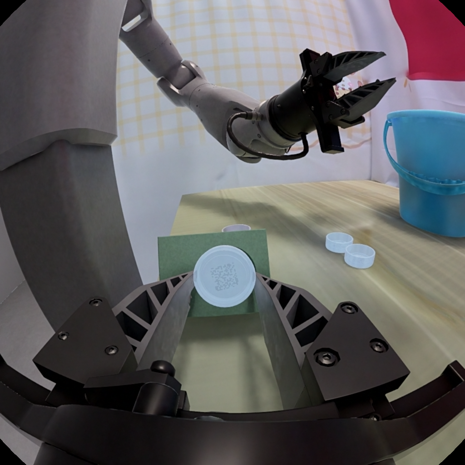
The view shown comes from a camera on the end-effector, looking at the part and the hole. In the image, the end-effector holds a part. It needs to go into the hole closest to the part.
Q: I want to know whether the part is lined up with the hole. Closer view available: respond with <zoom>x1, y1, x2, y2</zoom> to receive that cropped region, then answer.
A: <zoom>160, 210, 270, 320</zoom>
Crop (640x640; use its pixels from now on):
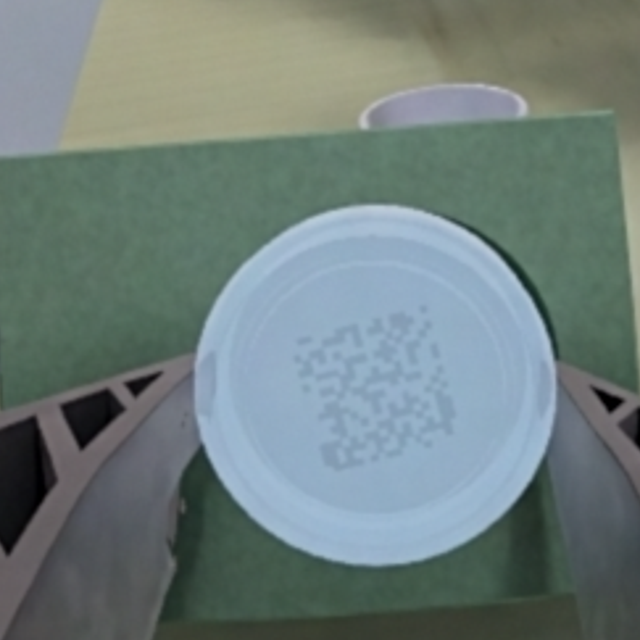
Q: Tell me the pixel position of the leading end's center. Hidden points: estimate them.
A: [377, 372]
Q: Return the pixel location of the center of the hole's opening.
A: [395, 372]
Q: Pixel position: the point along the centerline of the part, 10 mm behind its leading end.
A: [374, 391]
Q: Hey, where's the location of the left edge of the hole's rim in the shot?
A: [230, 370]
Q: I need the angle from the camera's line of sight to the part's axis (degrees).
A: 10
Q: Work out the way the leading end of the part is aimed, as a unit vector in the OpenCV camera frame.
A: [-0.01, 0.02, 1.00]
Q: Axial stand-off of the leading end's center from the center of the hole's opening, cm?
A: Can't tell exactly when looking along the axis: probably 0.00 to 1.30 cm. A look from the side would help.
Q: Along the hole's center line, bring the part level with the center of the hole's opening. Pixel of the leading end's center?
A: [377, 371]
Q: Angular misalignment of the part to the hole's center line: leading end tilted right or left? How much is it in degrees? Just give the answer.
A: 1° right
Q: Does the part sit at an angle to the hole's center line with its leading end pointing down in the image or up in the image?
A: Up
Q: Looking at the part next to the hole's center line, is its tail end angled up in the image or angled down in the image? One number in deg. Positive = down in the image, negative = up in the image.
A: 9
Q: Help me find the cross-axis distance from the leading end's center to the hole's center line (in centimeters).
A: 0.18
